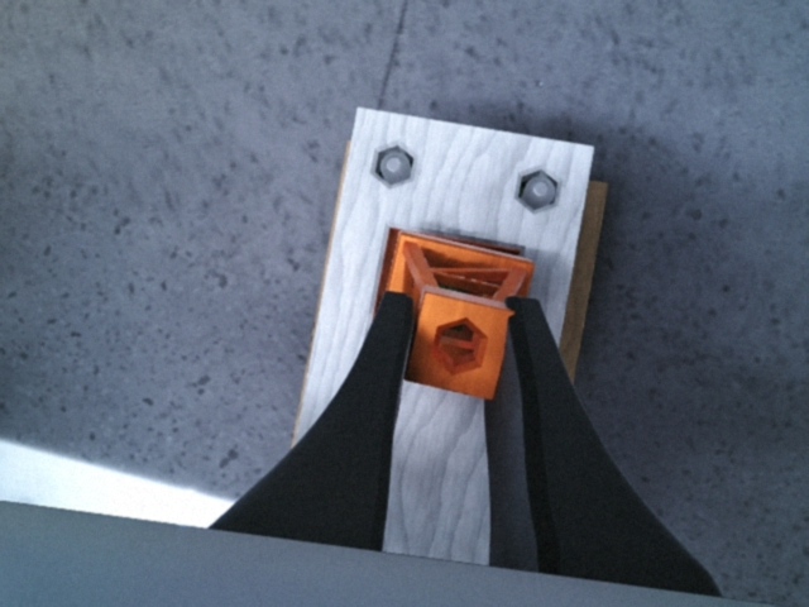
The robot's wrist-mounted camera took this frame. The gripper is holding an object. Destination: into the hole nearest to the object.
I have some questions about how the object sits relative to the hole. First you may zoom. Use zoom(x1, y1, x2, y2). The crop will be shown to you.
zoom(300, 190, 630, 520)
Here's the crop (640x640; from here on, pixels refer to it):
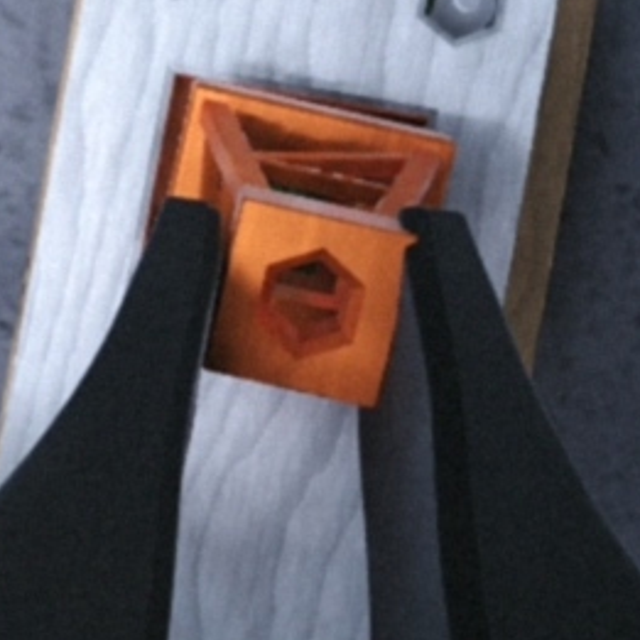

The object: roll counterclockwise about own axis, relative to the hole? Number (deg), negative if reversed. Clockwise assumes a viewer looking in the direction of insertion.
-2.9

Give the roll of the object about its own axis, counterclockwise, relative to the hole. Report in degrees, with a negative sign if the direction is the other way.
-2.9

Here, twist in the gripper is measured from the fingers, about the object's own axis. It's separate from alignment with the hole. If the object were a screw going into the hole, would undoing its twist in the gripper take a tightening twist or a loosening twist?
It would take a loosening twist of 6.4 degrees.

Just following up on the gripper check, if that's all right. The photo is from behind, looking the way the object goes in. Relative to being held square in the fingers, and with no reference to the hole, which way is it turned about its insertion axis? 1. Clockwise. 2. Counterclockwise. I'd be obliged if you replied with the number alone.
1

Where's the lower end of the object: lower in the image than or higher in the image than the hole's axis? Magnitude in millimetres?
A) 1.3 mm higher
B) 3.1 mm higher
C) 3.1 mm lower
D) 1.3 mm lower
D

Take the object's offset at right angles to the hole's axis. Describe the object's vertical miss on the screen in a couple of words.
Too far down

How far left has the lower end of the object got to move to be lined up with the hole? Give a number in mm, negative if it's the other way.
1.7

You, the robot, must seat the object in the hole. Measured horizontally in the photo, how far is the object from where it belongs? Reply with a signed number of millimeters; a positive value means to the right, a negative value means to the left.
+1.7 mm

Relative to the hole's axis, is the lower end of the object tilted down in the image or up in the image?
Up

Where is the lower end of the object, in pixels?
(291, 230)

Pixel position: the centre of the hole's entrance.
(277, 220)

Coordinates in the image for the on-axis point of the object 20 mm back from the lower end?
(299, 262)

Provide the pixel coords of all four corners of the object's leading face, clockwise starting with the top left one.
(194, 75), (448, 133), (385, 380), (137, 324)

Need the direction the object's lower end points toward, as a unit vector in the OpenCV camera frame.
[0.01, -0.16, 0.99]

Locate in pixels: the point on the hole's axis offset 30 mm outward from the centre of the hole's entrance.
(271, 208)

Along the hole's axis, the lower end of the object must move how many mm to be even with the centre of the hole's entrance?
Unclear when looking along the axis: about 0 to 9 mm. A side view would settle it.

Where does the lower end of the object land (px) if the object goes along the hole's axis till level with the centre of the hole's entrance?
(292, 231)
